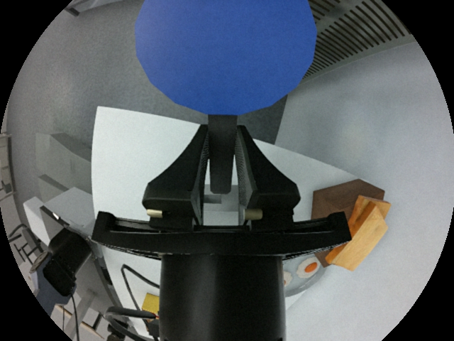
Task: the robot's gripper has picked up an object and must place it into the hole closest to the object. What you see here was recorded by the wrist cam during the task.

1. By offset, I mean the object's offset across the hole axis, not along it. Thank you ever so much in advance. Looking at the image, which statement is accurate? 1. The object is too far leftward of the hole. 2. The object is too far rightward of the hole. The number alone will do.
2
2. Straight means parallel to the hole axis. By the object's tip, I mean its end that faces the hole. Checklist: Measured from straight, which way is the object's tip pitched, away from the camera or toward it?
The tip is pitched 3.6° toward the camera.
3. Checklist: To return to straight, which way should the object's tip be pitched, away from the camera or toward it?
The tip should be pitched 3.6° away from the camera.
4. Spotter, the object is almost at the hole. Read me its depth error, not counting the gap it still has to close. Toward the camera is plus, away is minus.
+2.1 mm
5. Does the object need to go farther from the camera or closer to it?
Farther from the camera, by 2.1 mm.
